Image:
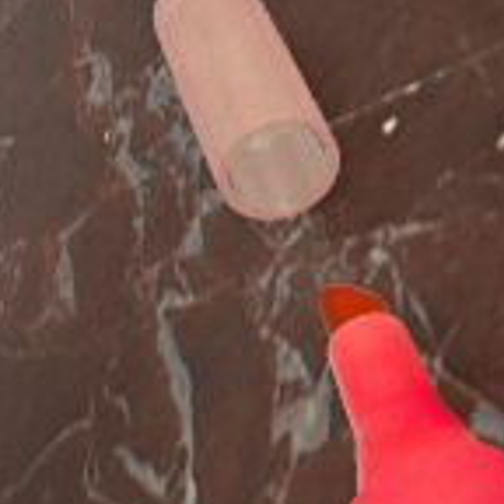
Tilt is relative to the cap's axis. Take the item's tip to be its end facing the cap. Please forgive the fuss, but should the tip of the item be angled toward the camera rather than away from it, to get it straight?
Yes
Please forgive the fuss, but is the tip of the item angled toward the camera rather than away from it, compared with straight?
No
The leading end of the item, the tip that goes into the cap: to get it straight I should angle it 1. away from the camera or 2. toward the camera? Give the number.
2
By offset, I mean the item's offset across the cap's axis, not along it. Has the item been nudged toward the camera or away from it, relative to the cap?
Toward it
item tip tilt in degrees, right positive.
2
